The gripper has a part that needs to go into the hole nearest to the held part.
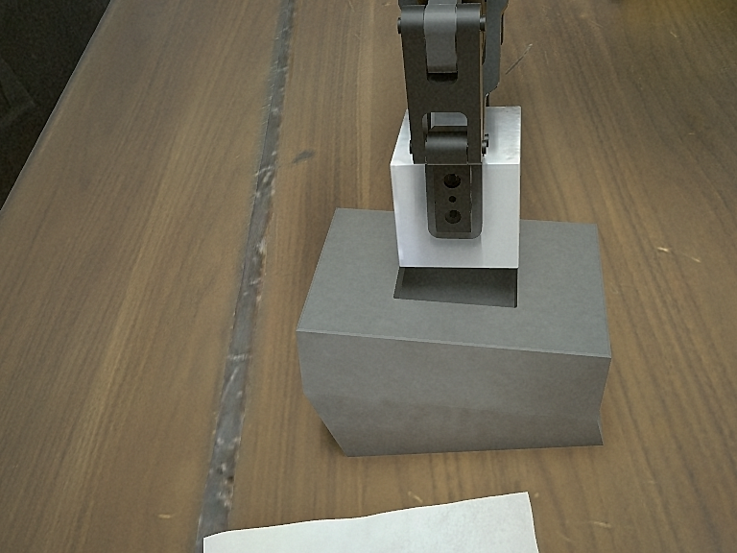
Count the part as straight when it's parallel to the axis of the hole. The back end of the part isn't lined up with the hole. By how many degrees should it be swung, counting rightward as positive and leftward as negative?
+4°
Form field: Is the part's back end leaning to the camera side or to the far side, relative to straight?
The back end leans 3° to the far side.
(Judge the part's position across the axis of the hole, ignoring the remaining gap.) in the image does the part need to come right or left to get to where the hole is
left
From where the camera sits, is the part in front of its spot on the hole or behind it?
behind
